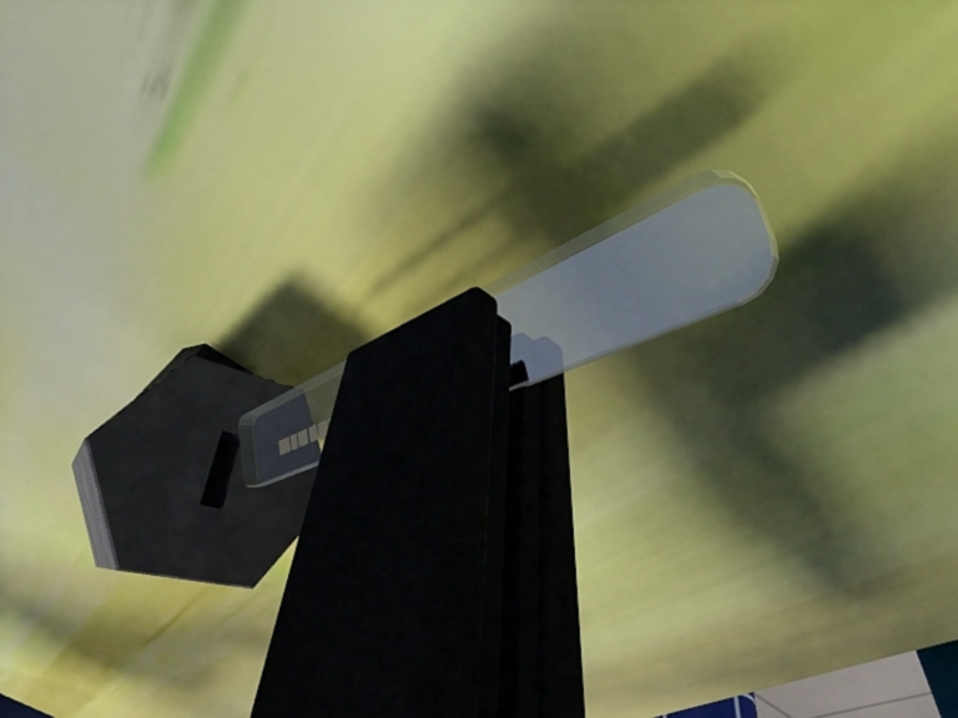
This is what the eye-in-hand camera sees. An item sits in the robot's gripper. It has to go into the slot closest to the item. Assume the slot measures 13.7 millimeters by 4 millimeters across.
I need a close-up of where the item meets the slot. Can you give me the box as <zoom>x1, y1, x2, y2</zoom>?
<zoom>170, 370, 380, 580</zoom>
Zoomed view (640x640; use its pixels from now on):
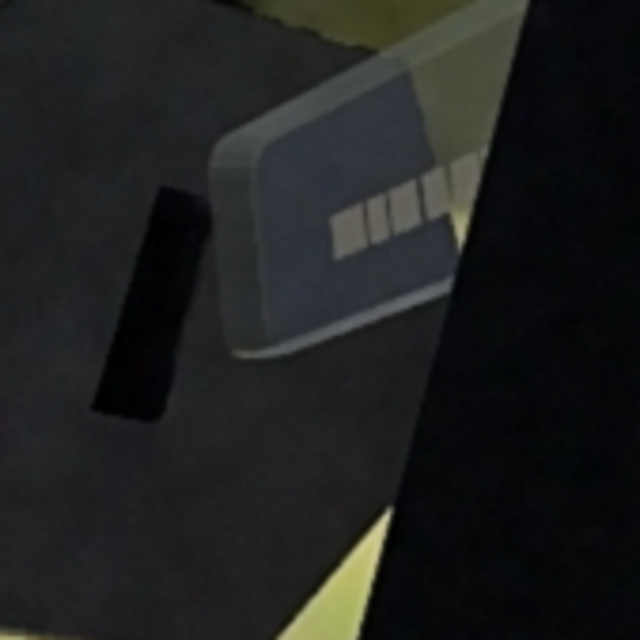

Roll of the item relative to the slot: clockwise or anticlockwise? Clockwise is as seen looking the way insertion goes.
Anticlockwise

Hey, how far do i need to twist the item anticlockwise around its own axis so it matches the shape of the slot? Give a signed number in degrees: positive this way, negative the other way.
-19

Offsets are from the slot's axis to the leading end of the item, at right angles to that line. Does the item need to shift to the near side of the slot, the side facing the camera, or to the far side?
near

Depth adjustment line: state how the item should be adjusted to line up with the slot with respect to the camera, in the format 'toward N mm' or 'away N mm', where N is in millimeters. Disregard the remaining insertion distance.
toward 3 mm

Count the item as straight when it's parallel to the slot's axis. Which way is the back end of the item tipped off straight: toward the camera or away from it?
The back end is tipped away from the camera.

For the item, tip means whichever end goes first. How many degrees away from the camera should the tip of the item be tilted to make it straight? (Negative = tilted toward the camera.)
14°

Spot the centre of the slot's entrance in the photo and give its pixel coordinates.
(160, 303)

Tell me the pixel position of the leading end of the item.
(238, 253)

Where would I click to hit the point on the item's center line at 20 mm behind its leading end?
(436, 162)

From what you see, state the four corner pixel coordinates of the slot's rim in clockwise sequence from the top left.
(159, 184), (224, 202), (160, 424), (90, 411)

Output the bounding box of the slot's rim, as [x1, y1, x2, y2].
[90, 184, 224, 424]

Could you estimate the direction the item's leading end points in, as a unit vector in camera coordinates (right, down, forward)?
[-0.73, 0.32, 0.60]

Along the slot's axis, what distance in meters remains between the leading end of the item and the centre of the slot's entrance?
Can't tell exactly from nearly end-on: probably 0.006 to 0.019 m. A side view would help.

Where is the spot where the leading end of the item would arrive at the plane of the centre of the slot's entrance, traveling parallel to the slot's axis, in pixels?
(199, 271)

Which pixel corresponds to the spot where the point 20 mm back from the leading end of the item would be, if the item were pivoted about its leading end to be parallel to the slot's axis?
(354, 199)

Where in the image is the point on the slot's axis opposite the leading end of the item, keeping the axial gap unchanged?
(197, 286)
